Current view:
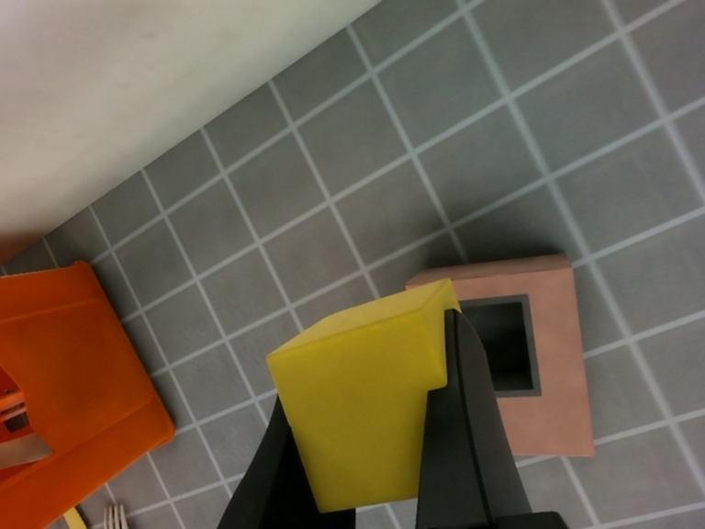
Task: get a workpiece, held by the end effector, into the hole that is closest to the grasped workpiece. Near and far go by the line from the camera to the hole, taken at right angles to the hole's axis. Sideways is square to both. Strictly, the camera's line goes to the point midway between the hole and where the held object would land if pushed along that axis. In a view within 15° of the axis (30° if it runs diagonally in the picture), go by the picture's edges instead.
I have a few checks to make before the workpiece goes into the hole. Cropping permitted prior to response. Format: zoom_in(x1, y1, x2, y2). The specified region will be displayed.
zoom_in(270, 120, 610, 460)
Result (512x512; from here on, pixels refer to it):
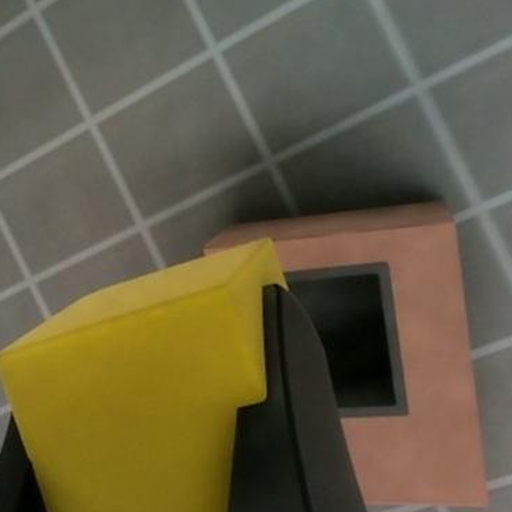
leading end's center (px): (207, 361)
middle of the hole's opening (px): (317, 344)
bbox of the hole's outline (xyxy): [241, 273, 396, 410]
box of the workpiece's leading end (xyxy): [87, 235, 340, 473]
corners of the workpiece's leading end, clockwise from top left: (87, 291), (270, 235), (340, 438), (151, 473)
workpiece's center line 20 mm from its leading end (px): (174, 406)
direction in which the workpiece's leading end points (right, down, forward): [0.35, -0.15, 0.93]
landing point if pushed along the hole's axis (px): (273, 267)
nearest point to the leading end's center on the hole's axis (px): (274, 482)

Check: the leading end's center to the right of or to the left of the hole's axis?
left

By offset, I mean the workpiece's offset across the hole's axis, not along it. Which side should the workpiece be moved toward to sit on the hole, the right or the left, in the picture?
right

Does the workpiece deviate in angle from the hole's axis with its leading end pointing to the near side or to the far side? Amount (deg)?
0°

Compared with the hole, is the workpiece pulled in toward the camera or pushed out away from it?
Pulled in

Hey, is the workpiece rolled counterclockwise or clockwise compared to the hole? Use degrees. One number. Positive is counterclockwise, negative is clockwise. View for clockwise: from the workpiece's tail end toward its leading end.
11
